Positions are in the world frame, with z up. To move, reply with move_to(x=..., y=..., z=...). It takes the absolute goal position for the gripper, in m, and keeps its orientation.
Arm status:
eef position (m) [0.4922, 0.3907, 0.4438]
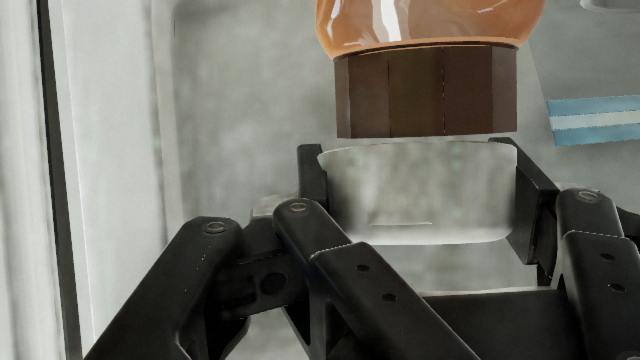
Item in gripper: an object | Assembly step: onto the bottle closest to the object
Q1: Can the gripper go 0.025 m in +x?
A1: move_to(x=0.5172, y=0.3907, z=0.4438)
